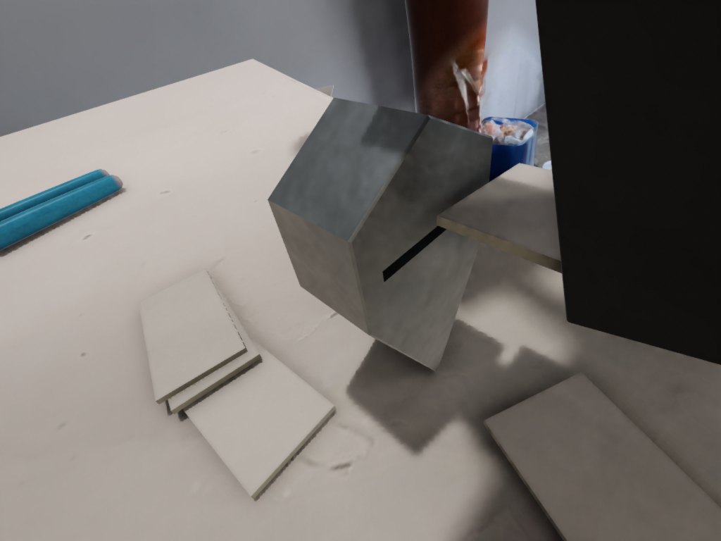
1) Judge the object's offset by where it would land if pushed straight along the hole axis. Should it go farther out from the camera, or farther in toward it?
Farther in toward the camera, 3.5 mm.
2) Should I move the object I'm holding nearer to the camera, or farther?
I should move it nearer.
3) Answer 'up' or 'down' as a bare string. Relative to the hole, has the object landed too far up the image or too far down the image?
up
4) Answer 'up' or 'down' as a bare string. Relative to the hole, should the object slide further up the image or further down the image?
down
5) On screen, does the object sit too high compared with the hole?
Yes
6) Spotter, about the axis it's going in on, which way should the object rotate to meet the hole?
Counterclockwise
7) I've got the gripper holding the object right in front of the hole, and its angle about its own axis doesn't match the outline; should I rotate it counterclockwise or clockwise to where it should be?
Rotate it 7° counterclockwise.
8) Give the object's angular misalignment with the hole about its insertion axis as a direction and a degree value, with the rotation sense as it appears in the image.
clockwise 7 deg
